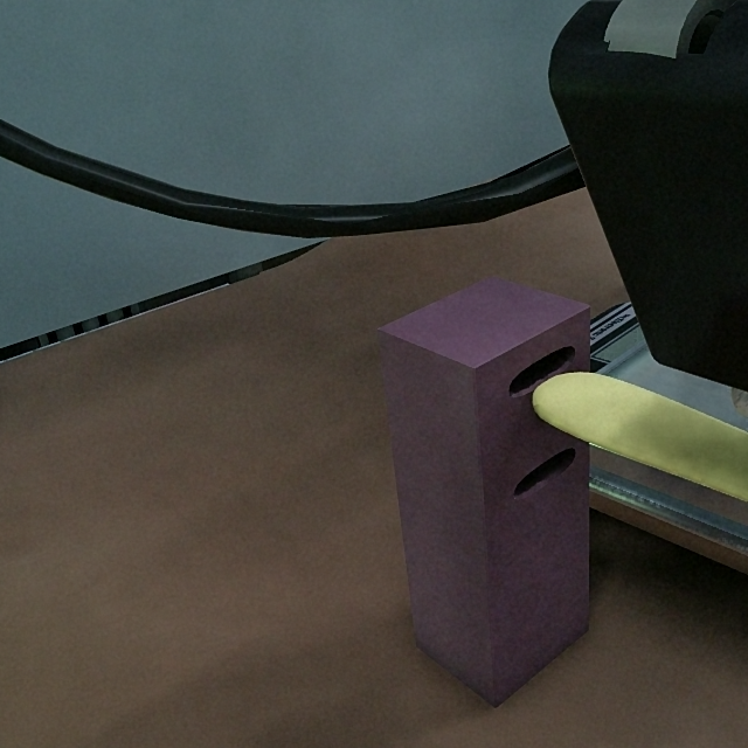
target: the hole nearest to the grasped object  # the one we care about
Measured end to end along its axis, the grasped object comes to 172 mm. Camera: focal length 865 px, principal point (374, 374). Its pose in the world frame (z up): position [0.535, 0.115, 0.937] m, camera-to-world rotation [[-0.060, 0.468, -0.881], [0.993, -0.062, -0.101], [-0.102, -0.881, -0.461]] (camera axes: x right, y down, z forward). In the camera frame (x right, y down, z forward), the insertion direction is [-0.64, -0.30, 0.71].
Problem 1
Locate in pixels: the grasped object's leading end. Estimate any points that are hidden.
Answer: (543, 385)
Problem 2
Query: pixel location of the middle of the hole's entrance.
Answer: (543, 371)
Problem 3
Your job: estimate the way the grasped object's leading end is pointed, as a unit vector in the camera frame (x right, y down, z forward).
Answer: [-0.64, -0.30, 0.71]
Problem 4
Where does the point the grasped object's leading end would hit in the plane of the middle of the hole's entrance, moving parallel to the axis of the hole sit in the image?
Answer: (542, 385)
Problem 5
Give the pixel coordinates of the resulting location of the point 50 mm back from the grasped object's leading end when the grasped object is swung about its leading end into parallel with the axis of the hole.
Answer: (737, 462)
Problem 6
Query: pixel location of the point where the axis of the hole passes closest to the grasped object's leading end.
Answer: (543, 371)
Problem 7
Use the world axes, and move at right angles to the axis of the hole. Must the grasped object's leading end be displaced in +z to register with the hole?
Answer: yes
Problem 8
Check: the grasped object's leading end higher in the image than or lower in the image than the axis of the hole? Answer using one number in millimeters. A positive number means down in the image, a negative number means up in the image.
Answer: 3.1
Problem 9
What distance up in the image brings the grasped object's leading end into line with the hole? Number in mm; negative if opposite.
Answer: 3.1
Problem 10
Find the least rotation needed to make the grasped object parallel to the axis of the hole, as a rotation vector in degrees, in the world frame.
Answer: [0, 0, 0]
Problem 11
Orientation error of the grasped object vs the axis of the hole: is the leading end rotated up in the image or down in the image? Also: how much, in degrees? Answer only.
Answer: 0°
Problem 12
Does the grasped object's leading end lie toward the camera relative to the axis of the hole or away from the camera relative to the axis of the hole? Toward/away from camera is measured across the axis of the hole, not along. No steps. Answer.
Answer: away
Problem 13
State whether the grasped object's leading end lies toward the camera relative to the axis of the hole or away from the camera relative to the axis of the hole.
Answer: away
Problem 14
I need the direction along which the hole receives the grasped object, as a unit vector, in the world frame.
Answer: [-0.73, -0.69, 0.00]
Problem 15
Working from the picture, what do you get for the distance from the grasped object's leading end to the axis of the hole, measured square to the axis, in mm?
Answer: 3.7 mm
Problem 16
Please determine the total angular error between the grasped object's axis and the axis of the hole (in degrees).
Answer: 0°
